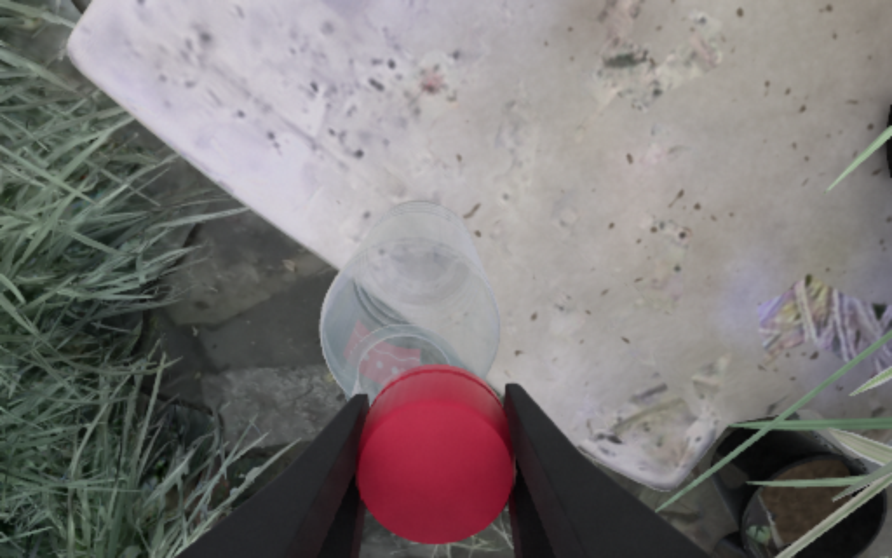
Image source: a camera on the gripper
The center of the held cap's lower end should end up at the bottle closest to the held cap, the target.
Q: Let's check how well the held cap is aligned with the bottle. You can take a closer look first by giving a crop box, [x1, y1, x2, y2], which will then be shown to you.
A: [200, 248, 510, 558]
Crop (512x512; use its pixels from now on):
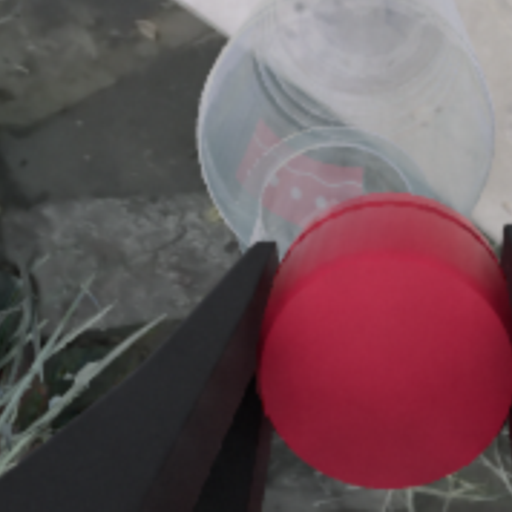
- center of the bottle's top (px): (330, 274)
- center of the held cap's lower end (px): (390, 301)
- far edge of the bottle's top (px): (327, 350)
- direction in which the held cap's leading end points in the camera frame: [0.00, -0.20, 0.98]
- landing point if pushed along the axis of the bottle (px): (390, 274)
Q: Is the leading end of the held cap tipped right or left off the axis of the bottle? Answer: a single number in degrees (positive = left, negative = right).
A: -2
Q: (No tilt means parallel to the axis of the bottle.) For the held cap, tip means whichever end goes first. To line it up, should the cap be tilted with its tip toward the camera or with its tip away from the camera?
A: Tilt it 4° with its tip toward the camera.
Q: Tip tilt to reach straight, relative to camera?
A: 4° toward the camera.
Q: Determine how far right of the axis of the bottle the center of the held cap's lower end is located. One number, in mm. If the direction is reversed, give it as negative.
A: 8.6
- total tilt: 4°
